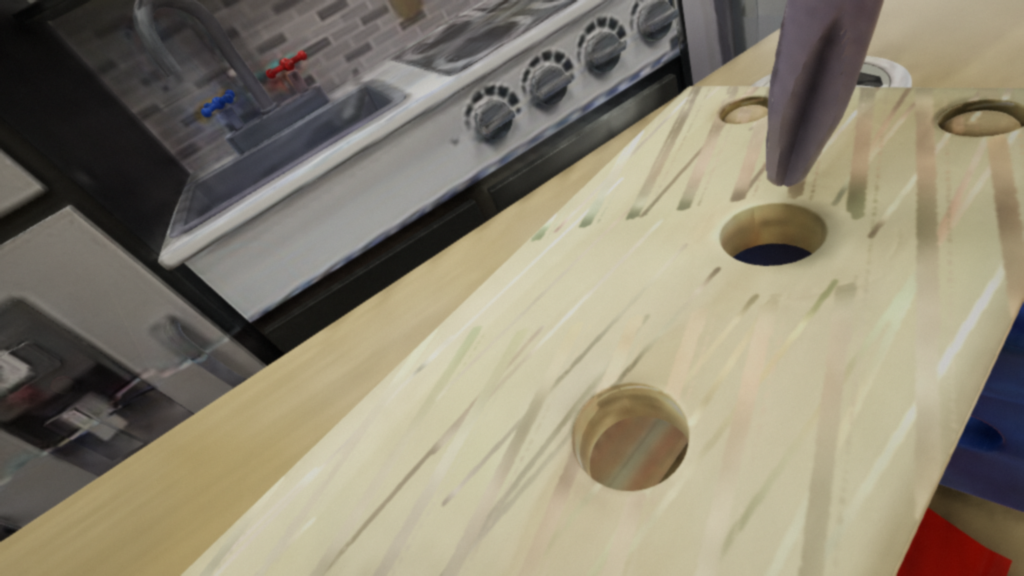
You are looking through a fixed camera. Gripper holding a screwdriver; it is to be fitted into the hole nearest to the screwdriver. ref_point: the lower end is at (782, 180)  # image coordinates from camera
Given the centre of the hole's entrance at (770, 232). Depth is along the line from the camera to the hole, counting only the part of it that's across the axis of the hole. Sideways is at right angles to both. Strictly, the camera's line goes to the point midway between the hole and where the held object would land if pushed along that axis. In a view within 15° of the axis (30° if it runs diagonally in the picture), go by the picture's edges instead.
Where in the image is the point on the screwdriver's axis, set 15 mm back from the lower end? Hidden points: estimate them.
(812, 75)
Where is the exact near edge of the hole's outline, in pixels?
(770, 265)
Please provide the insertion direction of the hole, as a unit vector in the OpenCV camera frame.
[0.37, 0.68, 0.64]
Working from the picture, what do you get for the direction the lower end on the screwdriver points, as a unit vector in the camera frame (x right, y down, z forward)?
[0.14, 0.73, 0.67]
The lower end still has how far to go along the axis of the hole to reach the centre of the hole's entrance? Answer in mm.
9 mm
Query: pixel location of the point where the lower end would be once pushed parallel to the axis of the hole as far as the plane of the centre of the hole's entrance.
(782, 225)
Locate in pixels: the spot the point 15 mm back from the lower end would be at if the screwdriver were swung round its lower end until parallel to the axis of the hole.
(783, 82)
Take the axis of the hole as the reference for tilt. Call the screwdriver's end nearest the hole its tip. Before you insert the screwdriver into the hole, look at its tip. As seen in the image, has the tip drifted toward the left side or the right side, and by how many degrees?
The left side, 12 degrees
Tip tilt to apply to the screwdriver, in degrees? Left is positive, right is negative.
-12°
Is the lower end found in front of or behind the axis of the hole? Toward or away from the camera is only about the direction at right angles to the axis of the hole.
Behind
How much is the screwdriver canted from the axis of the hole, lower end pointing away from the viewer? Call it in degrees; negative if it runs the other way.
-5
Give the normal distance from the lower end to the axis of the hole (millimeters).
2
